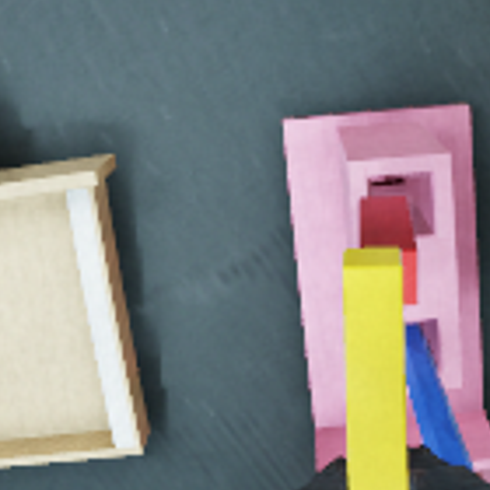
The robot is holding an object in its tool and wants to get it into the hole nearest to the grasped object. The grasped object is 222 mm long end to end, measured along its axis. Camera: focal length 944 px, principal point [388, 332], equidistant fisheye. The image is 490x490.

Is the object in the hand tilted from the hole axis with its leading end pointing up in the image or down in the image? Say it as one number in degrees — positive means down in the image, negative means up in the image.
-1
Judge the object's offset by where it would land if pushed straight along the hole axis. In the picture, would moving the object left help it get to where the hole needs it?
No
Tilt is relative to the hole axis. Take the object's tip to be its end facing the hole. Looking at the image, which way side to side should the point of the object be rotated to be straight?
Left
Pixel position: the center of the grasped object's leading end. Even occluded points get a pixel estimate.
[383, 219]
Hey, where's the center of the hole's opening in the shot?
[402, 207]
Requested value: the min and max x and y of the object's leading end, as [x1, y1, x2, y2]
[358, 195, 407, 243]
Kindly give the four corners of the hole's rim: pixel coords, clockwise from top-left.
[367, 178], [433, 172], [437, 236], [372, 242]
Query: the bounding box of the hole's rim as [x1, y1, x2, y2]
[367, 172, 437, 242]
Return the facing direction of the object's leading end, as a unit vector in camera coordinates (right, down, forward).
[-0.03, -0.37, 0.93]
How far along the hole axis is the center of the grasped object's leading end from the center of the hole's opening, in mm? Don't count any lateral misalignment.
Unclear from nearly end-on: about 0 to 32 mm. A side view would settle it.
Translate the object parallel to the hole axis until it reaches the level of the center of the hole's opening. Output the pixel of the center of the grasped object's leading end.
[379, 209]
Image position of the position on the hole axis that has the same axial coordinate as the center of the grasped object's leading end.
[408, 217]
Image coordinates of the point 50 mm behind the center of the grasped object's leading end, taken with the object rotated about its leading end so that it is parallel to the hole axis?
[399, 262]
